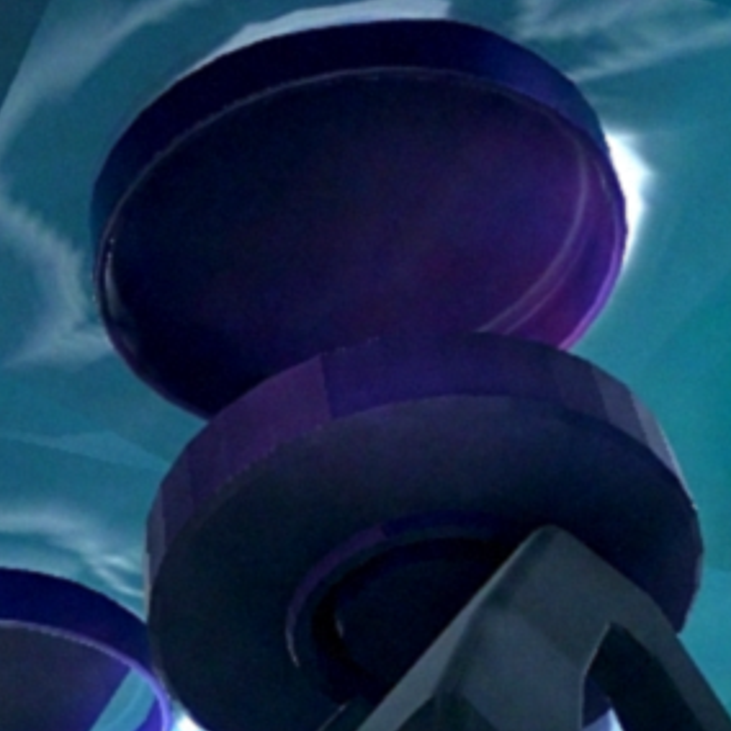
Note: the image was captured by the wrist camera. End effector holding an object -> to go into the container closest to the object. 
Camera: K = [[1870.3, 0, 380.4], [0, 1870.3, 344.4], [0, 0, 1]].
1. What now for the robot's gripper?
Tilt the object's back end 9° away from the camera, pivoting on its leading end. Then push it straight in.

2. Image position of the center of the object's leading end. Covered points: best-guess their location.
(411, 527)

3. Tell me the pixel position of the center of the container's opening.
(364, 275)

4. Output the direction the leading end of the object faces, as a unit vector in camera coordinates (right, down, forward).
[-0.15, -0.64, 0.76]

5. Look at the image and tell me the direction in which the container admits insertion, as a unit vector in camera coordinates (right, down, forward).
[-0.14, -0.75, 0.65]

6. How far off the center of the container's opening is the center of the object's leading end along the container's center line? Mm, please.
35.8 mm

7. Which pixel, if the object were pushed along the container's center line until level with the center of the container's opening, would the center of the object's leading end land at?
(364, 274)
